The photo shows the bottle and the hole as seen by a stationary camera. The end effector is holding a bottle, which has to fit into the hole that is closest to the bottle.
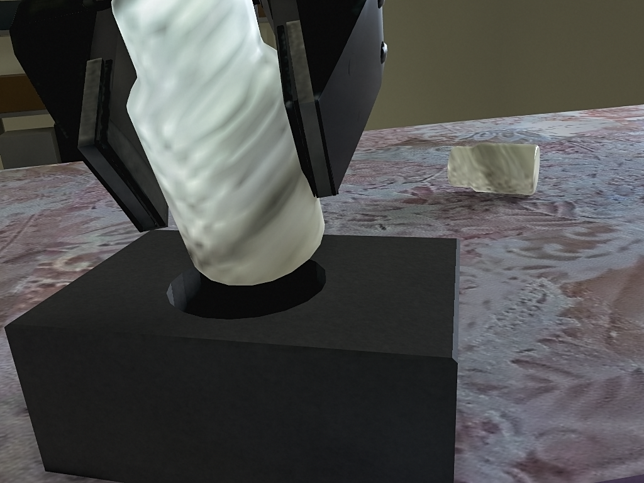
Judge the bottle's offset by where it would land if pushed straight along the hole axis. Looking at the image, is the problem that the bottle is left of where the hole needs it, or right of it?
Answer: It's right of it.
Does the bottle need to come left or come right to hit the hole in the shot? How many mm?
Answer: Left, 3 mm
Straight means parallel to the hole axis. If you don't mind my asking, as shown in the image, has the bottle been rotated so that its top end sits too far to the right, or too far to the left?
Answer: Its top end sits 9.7° too far to the left.
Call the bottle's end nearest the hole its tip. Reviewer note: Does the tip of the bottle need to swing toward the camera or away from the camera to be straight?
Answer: The tip needs to swing 18.4° toward the camera.
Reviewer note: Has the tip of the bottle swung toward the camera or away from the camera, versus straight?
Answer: The tip has swung 18.4° away from the camera.
